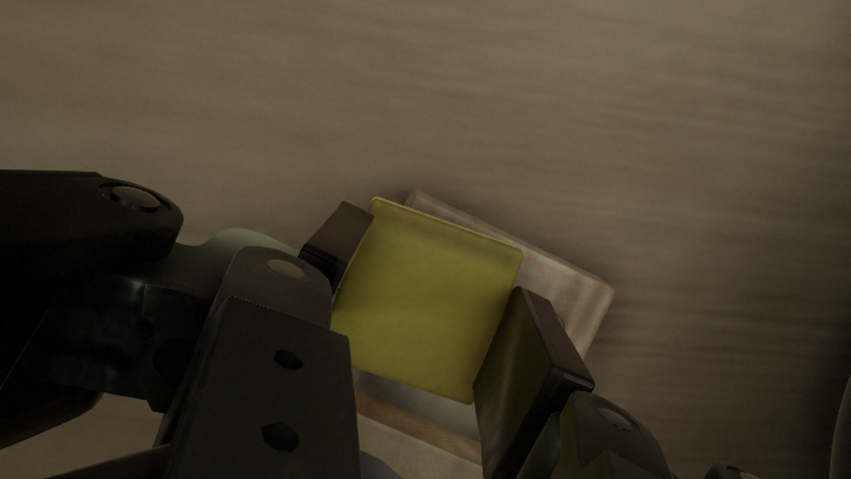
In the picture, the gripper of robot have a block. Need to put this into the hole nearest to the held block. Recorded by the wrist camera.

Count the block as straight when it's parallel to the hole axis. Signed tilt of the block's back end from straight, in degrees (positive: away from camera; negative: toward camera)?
-4.6°

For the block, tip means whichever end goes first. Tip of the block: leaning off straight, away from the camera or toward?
Away

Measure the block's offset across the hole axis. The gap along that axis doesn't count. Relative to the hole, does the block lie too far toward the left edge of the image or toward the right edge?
It lies too far toward the left edge.

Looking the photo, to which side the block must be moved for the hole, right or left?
Right

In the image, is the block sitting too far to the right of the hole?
No

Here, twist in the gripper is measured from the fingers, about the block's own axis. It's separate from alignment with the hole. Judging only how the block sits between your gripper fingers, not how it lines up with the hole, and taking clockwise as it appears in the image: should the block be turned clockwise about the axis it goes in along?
Yes

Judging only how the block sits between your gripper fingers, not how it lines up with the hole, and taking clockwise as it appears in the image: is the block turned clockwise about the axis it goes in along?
No

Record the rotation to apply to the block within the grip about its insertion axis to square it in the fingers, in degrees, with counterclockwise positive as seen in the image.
-6.2°

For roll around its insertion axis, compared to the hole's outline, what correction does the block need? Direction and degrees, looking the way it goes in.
Clockwise 6.1°

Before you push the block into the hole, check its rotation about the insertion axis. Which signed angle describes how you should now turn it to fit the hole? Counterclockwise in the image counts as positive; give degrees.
-6.1°

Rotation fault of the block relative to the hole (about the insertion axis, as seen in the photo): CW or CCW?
CCW

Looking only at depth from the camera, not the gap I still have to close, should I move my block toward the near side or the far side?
Toward the far side.
